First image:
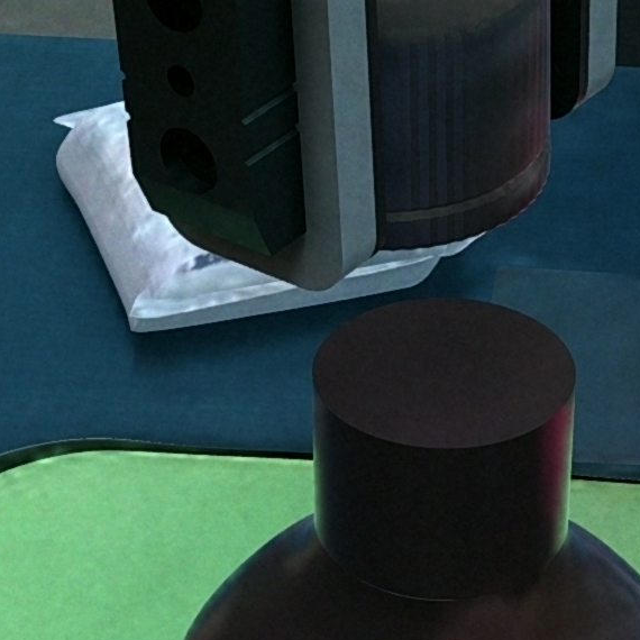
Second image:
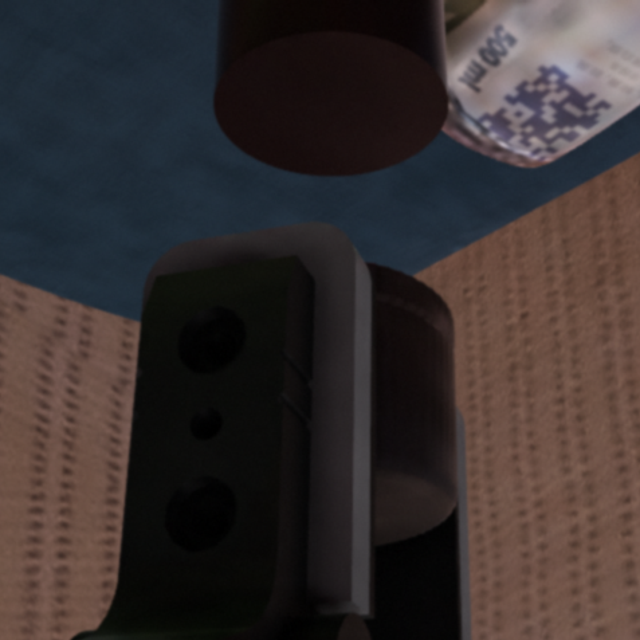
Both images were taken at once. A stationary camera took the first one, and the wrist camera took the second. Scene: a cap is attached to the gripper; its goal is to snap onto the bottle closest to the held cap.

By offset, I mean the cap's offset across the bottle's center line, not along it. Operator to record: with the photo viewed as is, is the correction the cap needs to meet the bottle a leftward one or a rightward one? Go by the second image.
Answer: Rightward
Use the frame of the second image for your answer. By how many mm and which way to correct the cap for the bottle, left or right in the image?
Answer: 2.1 mm right
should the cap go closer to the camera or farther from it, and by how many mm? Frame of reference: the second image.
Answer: closer to the camera, 5.8 mm
